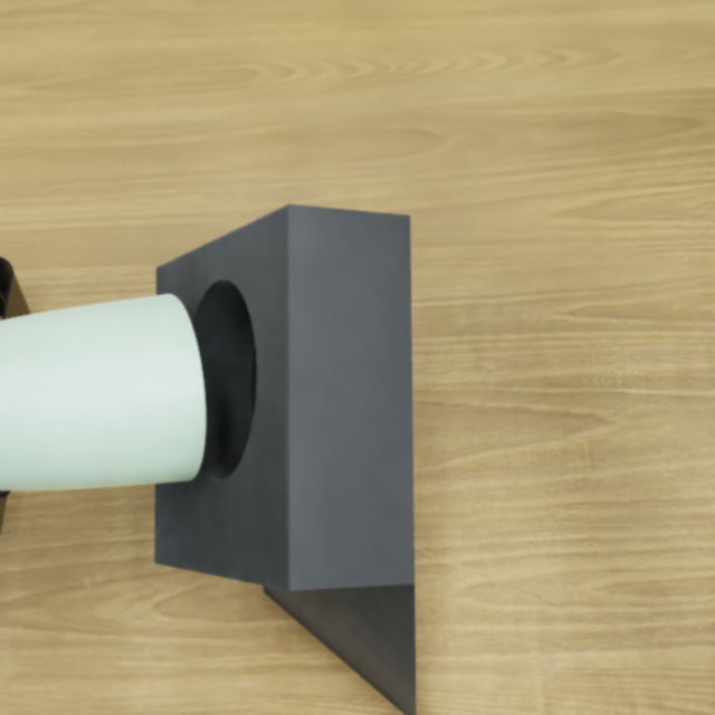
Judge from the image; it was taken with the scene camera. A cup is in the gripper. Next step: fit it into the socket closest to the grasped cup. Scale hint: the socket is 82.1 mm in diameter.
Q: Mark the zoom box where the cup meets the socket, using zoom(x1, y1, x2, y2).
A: zoom(0, 190, 380, 570)
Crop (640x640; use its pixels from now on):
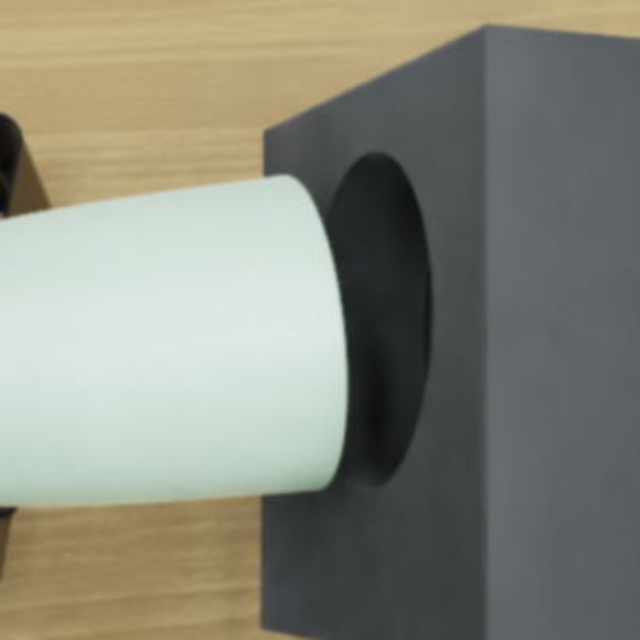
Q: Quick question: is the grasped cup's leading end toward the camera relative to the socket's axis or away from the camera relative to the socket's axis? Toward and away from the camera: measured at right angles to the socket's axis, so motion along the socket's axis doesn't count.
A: Away
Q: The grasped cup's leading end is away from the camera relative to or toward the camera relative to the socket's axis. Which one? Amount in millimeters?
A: Away, 25 mm
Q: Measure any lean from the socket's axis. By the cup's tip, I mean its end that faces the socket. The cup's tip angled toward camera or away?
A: toward
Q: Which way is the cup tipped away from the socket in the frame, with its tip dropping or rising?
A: rising
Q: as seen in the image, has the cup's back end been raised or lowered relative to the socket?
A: it's been lowered.
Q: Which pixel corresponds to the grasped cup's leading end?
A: [301, 331]
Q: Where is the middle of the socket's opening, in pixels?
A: [367, 320]
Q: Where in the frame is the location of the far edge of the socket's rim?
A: [311, 319]
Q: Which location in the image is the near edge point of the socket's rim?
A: [432, 321]
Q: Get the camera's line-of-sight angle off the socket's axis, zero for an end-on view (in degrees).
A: 70°
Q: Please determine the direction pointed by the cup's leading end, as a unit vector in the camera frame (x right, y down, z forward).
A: [0.92, -0.10, 0.39]
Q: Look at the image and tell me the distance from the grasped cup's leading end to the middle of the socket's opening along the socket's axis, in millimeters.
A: 8 mm
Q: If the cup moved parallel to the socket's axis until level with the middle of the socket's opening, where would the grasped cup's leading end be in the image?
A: [332, 332]
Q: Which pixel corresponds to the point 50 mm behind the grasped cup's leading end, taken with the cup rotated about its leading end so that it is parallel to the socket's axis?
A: [98, 327]
